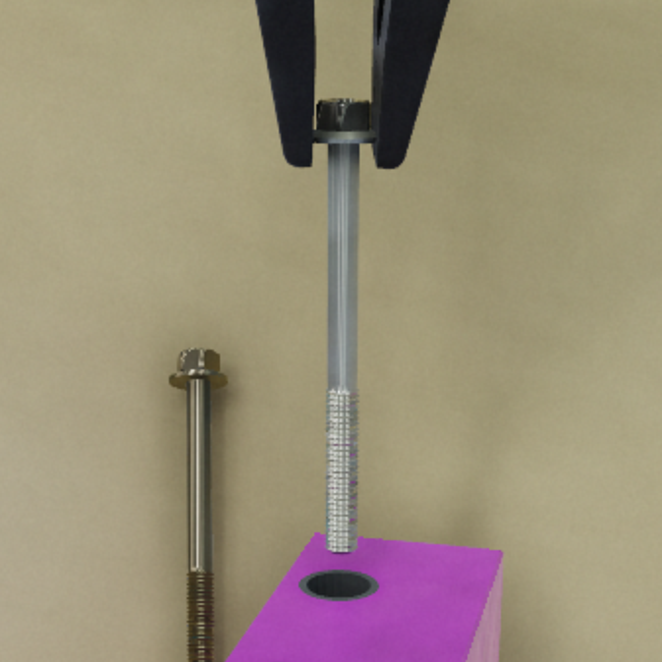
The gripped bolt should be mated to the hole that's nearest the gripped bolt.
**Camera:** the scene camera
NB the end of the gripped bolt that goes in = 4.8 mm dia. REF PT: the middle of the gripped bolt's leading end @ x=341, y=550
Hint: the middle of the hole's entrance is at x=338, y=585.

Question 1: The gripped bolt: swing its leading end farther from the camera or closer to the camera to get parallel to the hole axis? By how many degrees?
farther, 1.3°

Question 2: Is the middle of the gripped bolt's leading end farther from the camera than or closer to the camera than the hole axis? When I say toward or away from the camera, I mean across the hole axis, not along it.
farther

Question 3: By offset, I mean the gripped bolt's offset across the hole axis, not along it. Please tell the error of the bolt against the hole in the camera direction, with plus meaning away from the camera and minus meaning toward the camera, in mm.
+3.6 mm
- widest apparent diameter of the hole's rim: 65 px
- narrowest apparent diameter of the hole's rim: 25 px
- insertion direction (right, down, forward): [-0.01, 0.95, 0.32]
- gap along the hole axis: 3.9 mm
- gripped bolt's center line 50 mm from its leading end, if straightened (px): x=345, y=205
